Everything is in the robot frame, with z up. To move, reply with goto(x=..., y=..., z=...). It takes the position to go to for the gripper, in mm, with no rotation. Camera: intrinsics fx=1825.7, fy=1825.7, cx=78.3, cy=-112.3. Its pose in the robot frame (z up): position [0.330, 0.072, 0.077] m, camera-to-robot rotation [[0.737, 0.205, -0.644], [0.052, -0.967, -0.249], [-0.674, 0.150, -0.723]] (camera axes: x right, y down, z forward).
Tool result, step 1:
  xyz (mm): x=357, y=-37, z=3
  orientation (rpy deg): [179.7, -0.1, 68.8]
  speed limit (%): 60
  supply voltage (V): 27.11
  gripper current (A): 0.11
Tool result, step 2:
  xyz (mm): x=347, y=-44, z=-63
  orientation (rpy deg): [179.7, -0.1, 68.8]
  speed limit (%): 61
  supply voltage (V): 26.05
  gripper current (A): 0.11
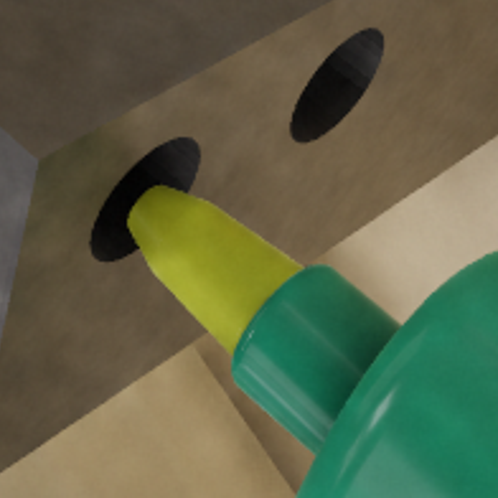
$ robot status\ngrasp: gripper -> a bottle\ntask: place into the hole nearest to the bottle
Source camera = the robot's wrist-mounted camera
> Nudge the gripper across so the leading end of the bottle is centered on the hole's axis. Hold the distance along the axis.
goto(x=346, y=-47, z=-67)

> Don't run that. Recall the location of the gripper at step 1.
x=357, y=-37, z=3
